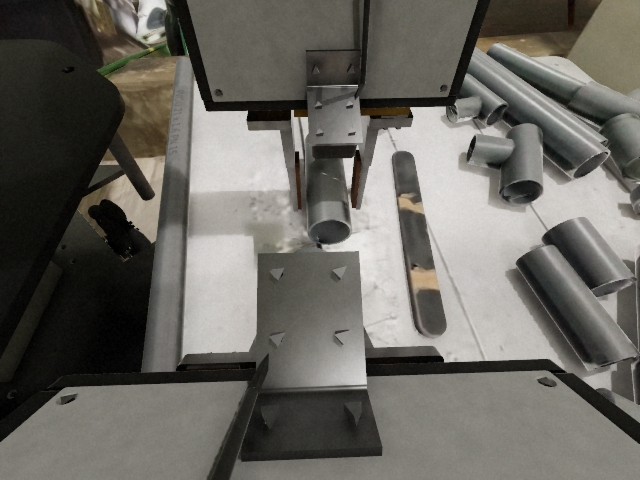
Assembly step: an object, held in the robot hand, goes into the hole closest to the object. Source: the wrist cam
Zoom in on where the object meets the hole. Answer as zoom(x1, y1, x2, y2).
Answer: zoom(240, 150, 380, 290)
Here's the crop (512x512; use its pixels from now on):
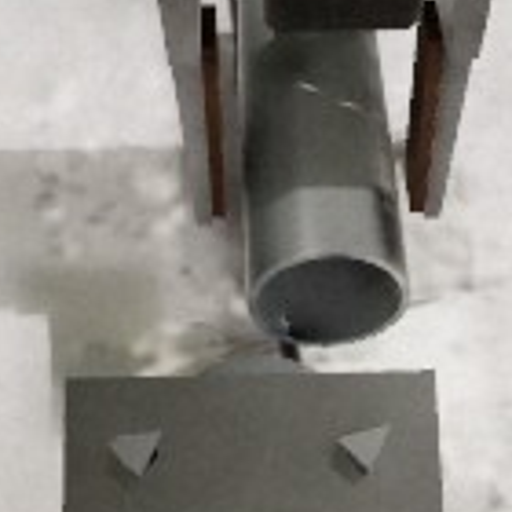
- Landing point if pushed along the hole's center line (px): (253, 265)
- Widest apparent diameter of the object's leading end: 152 px
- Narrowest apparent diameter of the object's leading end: 88 px
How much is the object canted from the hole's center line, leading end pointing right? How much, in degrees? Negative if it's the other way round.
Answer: 1
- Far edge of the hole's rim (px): (329, 340)
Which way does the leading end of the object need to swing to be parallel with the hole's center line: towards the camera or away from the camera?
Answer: Towards
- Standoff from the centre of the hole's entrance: 30.1 mm
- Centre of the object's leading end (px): (258, 401)
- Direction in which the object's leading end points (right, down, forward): [-0.03, -0.78, 0.63]
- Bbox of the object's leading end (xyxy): [182, 355, 334, 443]
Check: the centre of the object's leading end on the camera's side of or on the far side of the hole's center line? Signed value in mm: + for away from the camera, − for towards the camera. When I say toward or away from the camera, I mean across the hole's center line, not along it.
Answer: -12.9
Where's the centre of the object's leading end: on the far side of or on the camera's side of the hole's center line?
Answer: Camera's side
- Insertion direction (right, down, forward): [-0.05, -0.83, 0.56]
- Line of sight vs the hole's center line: 55°
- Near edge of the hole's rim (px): (328, 255)
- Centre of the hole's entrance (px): (328, 300)
